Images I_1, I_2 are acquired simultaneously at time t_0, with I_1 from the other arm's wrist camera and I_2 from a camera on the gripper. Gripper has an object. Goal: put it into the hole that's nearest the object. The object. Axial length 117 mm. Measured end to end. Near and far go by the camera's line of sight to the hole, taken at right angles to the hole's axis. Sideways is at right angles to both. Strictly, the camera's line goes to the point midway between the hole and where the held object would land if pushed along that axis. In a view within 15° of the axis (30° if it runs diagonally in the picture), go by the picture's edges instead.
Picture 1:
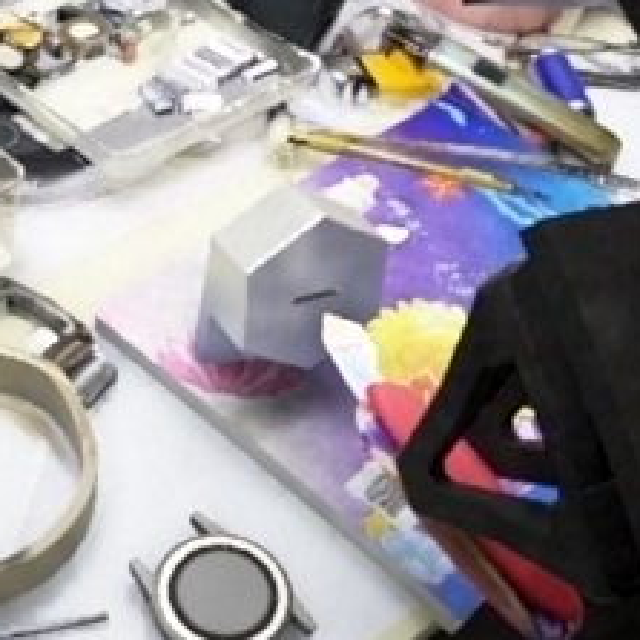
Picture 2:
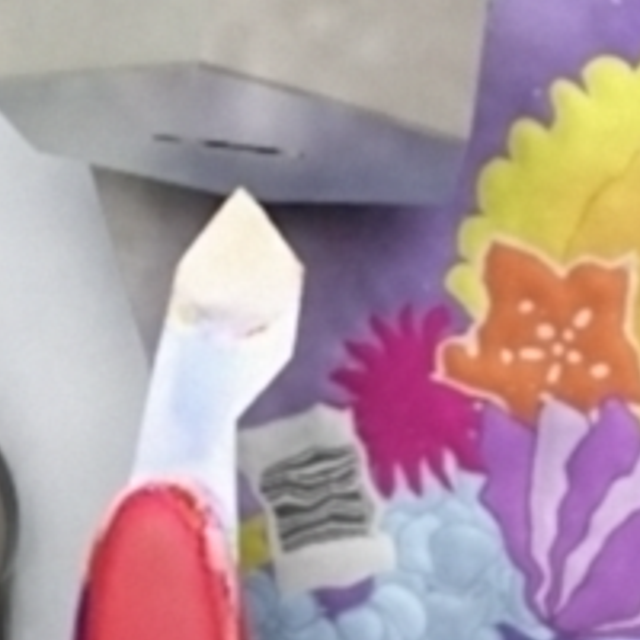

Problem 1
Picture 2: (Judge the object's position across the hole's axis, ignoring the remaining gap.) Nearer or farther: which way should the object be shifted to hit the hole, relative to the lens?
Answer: Nearer
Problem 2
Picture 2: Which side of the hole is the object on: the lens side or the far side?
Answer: the far side
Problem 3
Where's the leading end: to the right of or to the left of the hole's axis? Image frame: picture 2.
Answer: Right
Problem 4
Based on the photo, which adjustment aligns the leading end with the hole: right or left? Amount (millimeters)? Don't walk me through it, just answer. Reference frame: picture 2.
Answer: 2.2 mm left
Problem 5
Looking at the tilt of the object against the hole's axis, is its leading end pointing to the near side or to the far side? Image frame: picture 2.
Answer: Near side
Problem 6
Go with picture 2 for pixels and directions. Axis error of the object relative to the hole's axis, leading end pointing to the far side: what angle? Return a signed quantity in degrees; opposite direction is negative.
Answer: -9
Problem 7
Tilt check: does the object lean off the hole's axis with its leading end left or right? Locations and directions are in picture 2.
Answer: Left
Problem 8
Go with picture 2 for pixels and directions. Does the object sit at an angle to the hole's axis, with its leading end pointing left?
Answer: Yes
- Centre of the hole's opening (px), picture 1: (316, 296)
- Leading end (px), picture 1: (325, 314)
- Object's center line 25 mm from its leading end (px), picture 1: (373, 373)
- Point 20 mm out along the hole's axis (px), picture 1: (352, 333)
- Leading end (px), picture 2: (242, 187)
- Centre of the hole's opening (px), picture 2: (227, 145)
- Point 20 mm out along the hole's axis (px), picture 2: (196, 337)
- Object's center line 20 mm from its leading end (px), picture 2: (230, 376)
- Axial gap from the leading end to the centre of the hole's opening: 3.1 mm
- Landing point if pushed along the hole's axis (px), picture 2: (247, 159)
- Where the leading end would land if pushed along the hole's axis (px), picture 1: (320, 309)
